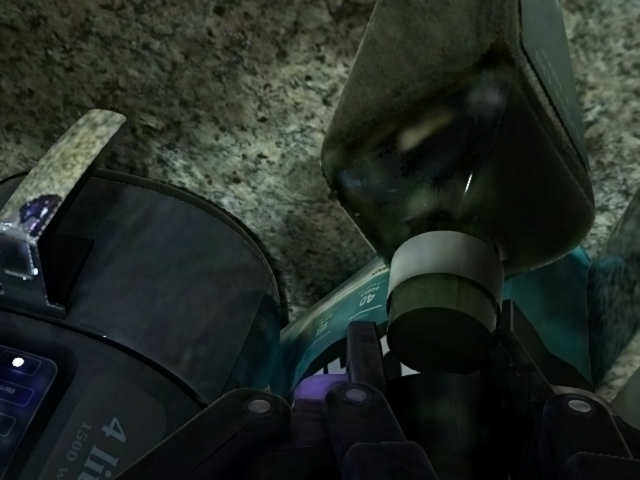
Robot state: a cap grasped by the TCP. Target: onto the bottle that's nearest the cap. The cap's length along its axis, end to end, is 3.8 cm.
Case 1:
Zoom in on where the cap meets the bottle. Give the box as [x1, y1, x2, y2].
[290, 180, 590, 480]
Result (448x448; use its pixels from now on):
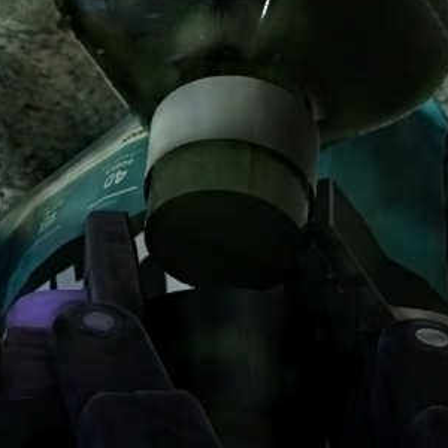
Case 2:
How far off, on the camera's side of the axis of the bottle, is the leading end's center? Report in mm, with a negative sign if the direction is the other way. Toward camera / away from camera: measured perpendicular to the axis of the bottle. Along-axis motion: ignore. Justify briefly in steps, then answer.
Leading end at [216, 326], bottle at [223, 244]
Gap along the axis ≈ 15.2 mm
Pushed straight on, it lands at [223, 253]
Its miss has a component of 8.4 px further from the camera
Scale that way ≈ 3.77 px/mm
Offset = 8.4 / 3.77 = 2.2 mm
Answer: -2.2
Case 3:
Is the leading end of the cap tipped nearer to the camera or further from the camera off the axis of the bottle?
nearer
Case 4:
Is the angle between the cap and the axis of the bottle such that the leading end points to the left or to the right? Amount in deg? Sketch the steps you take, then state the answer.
Leading end at [216, 326]
10 mm back along its center line: [219, 388]
If it were straight, that would be at [210, 380]
The difference has a component of 9.7 px to the right
At about 6.66 px/mm, that's 9.7 / 6.66 = 1.5 mm
Its rear end leans asin(1.5 / 10) = 9° that way, so its leading end points to the left
Answer: left, 9°
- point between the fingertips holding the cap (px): [204, 263]
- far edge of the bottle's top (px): [218, 294]
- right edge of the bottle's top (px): [306, 255]
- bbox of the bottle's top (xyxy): [143, 189, 305, 294]
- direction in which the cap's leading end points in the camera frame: [0.05, -0.81, 0.58]
